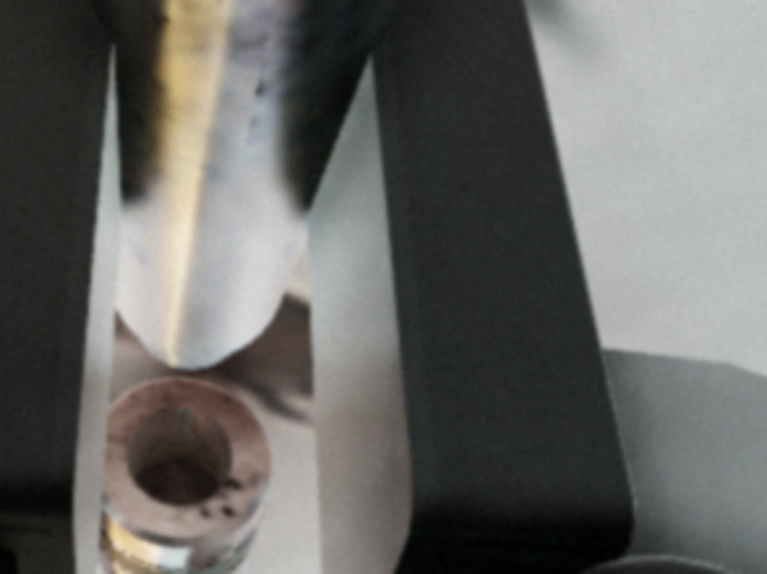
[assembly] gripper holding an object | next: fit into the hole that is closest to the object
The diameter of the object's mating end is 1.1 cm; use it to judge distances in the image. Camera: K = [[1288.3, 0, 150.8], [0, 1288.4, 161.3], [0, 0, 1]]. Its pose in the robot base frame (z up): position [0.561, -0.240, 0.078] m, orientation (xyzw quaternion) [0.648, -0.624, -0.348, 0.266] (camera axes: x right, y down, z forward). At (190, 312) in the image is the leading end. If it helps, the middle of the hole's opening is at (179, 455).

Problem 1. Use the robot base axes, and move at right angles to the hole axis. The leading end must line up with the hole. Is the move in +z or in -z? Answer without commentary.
-z

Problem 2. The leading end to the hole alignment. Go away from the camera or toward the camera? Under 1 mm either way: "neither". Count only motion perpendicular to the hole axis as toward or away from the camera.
away

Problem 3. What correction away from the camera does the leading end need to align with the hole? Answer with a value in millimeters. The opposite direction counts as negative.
1.5

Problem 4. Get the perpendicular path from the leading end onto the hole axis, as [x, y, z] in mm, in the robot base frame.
[0.0, -0.2, -1.5]

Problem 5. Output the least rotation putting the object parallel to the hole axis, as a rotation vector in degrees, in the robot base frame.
[1, 17, 1]

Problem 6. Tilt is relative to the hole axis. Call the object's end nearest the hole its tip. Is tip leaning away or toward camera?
away

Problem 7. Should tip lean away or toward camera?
toward

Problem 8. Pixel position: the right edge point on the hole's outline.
(233, 460)

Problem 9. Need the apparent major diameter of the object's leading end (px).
115

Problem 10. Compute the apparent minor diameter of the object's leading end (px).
111

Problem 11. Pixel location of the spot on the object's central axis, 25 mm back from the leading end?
(202, 231)

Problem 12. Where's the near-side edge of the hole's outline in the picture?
(175, 506)

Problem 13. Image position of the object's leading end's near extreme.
(184, 369)

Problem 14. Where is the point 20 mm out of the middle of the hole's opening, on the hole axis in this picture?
(187, 372)

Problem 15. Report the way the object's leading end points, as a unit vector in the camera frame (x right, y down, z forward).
[-0.01, 0.36, 0.93]

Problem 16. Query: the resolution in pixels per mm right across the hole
8.5

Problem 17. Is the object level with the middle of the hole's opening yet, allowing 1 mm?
no

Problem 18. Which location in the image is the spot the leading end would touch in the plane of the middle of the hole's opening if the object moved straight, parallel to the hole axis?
(176, 467)

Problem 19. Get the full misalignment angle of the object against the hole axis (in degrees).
17
